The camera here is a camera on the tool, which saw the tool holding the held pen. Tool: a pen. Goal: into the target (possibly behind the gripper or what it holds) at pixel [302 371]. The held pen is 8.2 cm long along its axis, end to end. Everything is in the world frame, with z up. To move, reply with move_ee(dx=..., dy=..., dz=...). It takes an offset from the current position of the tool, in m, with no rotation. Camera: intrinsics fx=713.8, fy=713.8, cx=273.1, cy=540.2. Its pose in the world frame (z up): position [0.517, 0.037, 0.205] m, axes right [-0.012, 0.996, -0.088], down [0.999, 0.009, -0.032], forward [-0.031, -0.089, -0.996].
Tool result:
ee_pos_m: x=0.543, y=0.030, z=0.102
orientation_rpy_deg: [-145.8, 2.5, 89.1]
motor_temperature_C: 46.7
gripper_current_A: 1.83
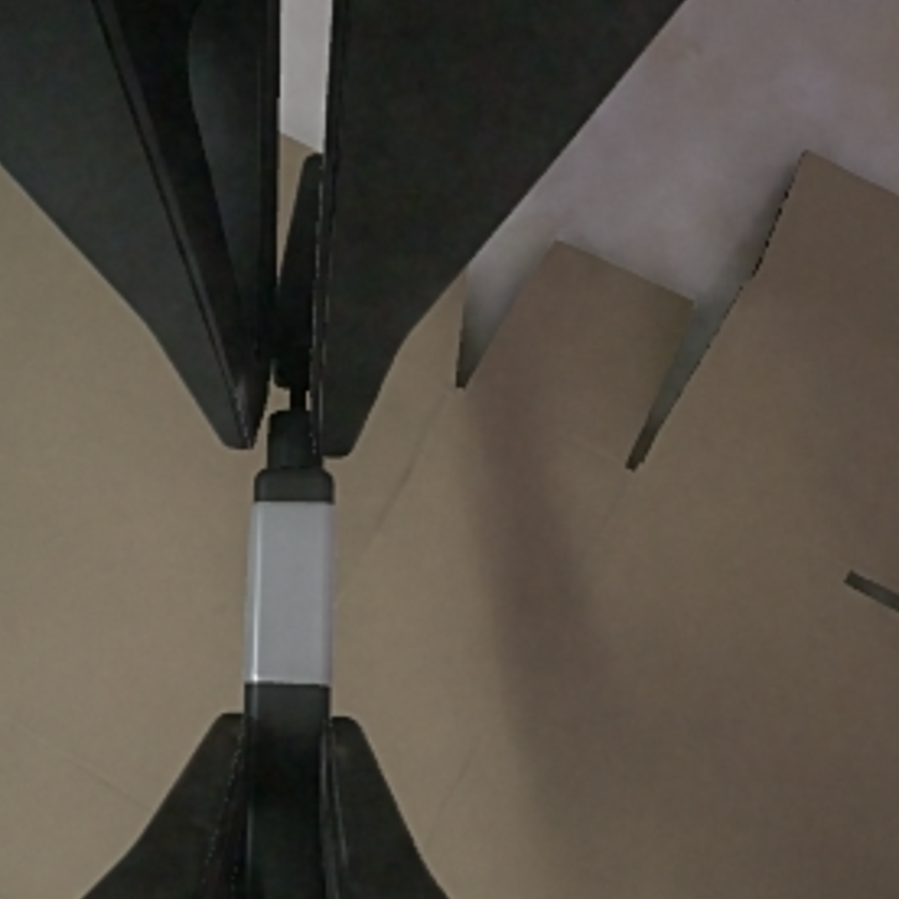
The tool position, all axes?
x=0.543, y=0.030, z=0.102

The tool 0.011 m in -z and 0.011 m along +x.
move_ee(dx=0.011, dy=0.000, dz=-0.011)

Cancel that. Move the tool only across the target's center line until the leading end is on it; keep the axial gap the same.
move_ee(dx=0.000, dy=0.000, dz=0.000)
